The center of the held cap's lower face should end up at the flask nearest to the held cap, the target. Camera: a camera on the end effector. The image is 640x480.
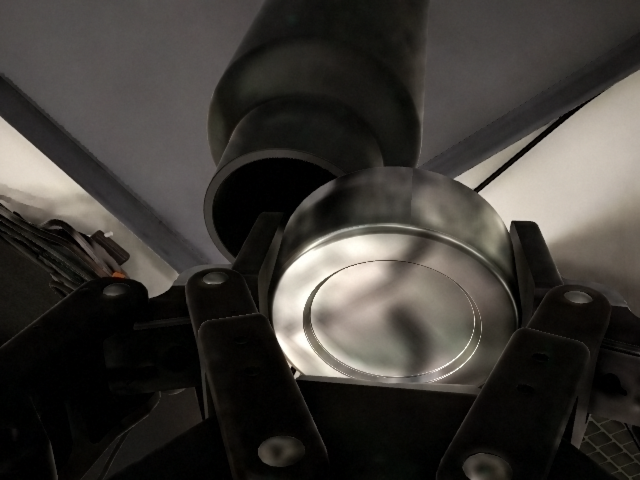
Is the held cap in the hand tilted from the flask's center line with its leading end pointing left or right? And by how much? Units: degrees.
left, 1°
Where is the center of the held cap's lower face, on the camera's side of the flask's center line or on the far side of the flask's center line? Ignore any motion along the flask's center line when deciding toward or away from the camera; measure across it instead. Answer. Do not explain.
camera's side
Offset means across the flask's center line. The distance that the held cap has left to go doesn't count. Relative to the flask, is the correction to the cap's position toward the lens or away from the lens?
Away from the lens
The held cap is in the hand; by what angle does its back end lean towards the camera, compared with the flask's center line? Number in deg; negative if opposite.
0
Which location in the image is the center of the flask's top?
(288, 224)
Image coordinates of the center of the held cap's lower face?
(394, 262)
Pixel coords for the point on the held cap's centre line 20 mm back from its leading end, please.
(391, 319)
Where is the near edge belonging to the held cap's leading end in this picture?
(419, 166)
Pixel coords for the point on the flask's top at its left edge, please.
(201, 207)
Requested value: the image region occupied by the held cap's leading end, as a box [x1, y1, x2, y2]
[281, 164, 513, 343]
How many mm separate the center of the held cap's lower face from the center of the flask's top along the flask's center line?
20.9 mm
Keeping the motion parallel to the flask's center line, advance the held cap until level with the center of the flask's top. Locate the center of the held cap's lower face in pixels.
(399, 213)
